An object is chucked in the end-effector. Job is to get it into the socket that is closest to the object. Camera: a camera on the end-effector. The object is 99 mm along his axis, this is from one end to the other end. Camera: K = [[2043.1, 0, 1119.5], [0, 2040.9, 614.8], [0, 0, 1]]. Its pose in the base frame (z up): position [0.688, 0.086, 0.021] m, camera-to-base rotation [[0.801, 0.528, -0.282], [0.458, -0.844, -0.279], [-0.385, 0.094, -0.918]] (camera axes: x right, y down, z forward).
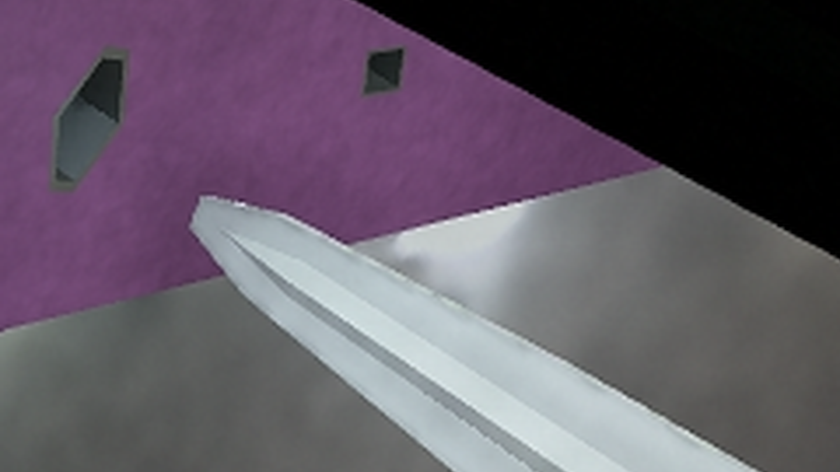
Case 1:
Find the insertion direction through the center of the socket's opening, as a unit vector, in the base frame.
[-1.00, 0.00, 0.00]
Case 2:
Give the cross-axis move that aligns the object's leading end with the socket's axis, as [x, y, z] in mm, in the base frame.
[0.0, 2.5, 4.4]
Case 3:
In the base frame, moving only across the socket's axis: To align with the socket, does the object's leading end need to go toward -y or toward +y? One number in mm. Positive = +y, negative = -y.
2
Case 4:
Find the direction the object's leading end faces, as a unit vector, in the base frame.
[-1.00, 0.01, 0.07]
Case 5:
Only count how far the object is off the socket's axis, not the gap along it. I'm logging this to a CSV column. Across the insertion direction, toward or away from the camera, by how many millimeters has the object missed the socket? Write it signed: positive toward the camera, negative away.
-5
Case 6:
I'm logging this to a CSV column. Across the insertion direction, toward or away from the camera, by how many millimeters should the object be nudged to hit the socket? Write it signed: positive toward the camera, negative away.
5
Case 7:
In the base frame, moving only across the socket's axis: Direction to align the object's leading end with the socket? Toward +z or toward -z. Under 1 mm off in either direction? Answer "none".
+z
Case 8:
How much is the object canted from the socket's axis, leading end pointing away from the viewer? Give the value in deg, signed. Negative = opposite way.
-4
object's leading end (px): [201, 211]
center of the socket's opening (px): [89, 120]
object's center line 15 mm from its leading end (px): [394, 342]
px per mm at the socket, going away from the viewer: 14.4
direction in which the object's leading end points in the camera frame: [-0.82, -0.53, 0.21]
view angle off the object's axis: 52 deg
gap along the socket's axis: 5 mm
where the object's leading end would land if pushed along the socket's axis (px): [139, 168]
